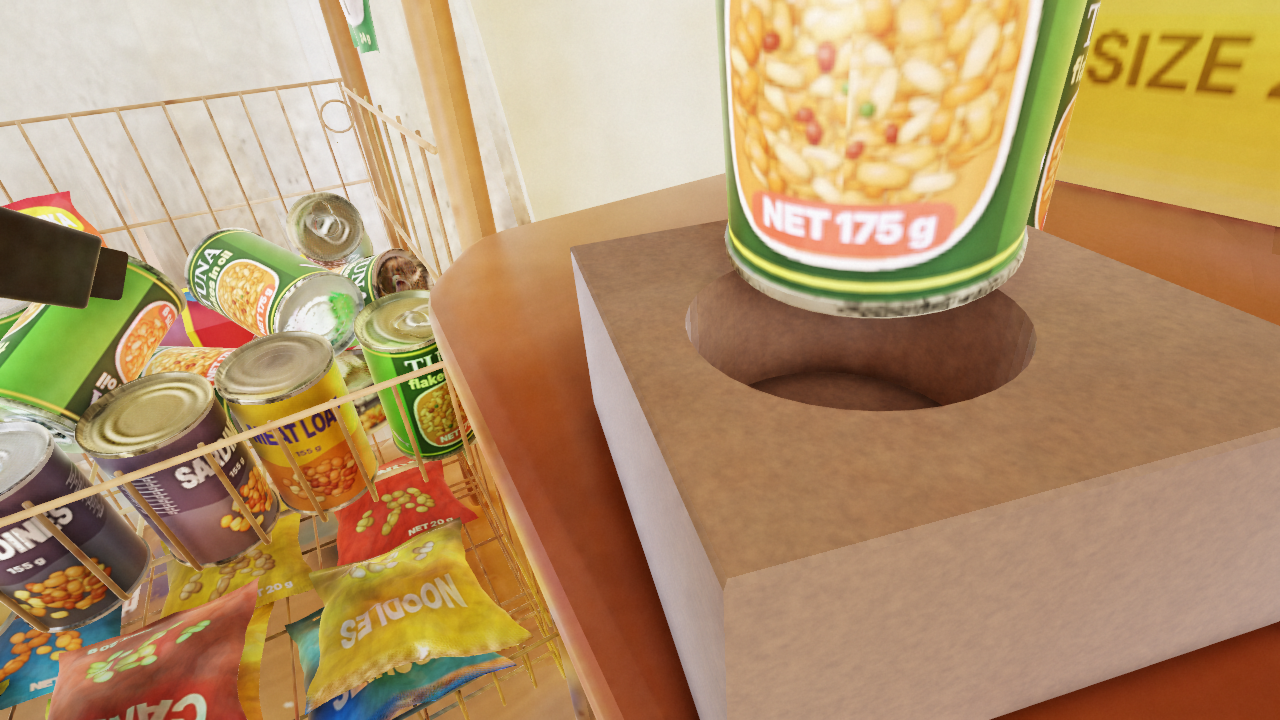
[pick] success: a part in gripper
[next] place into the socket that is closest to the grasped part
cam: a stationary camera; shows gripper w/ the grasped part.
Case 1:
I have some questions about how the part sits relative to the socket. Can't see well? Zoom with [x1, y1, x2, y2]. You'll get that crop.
[600, 0, 1260, 660]
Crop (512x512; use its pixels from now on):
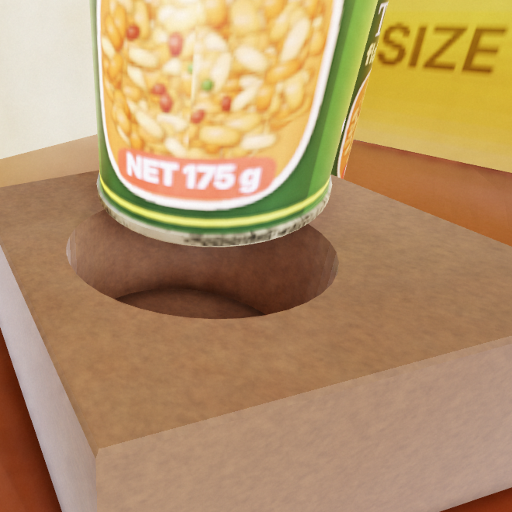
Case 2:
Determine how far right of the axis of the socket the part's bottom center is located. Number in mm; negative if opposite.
2
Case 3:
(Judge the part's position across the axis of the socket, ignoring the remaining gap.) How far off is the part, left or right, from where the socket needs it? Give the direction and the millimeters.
2 mm right
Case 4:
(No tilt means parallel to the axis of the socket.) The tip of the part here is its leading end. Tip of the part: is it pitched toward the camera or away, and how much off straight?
Away, 9°
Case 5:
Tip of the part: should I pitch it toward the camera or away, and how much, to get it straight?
Toward, 9°
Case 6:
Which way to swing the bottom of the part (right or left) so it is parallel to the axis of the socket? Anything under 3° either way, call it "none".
none
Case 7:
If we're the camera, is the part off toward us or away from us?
away from us
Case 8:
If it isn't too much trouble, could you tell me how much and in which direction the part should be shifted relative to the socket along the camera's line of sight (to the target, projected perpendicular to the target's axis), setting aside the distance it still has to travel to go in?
24 mm toward the camera
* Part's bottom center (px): [205, 184]
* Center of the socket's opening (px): [192, 243]
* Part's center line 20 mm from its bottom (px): [213, 104]
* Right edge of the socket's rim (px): [337, 253]
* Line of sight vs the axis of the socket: 63°
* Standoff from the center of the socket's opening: 5 mm
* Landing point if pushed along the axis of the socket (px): [203, 201]
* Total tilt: 9°
